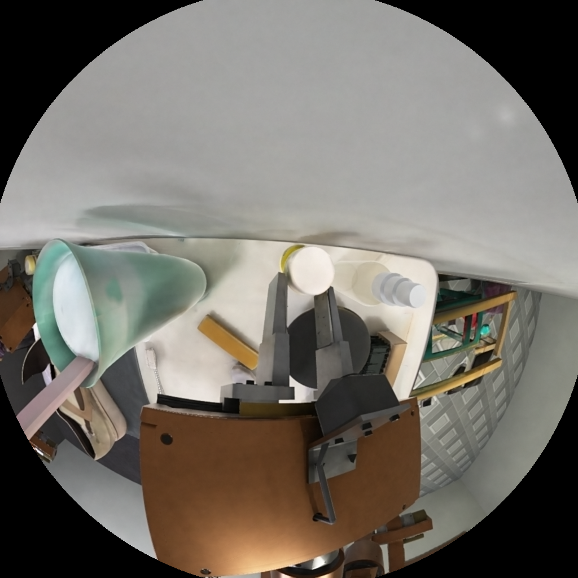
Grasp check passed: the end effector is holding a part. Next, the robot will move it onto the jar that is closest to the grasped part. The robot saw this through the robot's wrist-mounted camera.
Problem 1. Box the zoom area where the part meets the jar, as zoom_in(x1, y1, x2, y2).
zoom_in(260, 220, 360, 320)
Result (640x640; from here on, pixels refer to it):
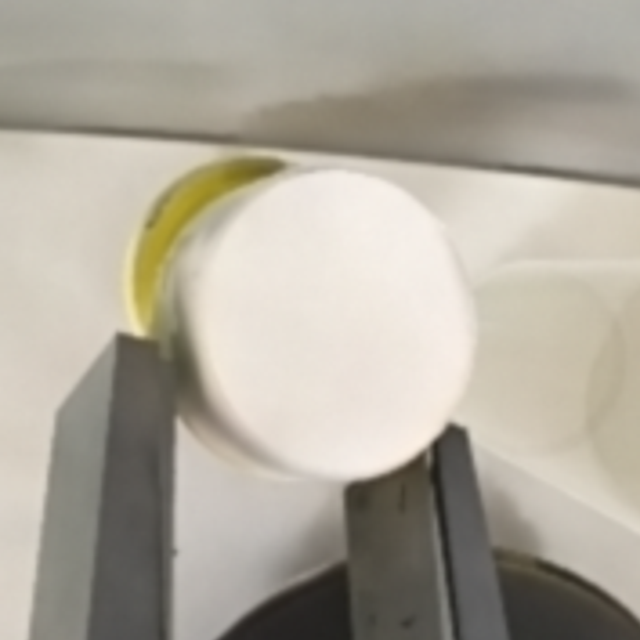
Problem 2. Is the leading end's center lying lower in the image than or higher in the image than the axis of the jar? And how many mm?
4.9 mm lower
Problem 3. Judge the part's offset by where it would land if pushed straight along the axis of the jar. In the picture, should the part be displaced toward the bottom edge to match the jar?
No
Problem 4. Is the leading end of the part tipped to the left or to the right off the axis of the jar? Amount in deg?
18° left
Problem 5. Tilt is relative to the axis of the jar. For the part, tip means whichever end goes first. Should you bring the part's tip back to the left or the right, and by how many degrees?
The right, 18°
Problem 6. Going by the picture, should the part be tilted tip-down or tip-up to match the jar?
tip-up
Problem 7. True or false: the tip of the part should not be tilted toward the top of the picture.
False
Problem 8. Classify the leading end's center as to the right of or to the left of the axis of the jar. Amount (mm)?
0.7 mm right
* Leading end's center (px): (288, 330)
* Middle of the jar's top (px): (264, 282)
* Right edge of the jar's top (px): (370, 283)
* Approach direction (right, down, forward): [-0.02, -0.13, 0.99]
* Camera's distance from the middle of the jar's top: 16.2 cm
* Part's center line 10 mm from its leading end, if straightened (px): (298, 335)
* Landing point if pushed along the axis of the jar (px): (269, 322)
